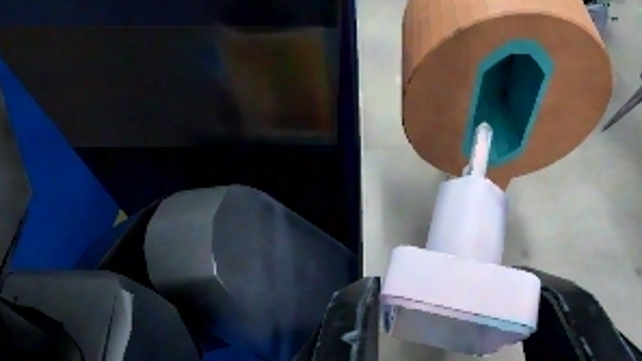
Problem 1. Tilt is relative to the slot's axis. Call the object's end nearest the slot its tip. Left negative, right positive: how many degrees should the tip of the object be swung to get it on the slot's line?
-16°

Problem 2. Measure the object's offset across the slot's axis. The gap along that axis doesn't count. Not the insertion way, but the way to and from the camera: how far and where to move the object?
3.9 mm farther from the camera

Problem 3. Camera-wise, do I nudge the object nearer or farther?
farther

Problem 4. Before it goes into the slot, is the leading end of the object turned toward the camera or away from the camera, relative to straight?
toward

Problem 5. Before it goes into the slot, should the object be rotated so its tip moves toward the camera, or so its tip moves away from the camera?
It should be rotated so its tip moves away from the camera.

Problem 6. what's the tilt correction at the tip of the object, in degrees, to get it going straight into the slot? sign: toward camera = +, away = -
-9°

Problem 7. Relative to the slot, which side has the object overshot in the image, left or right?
Left
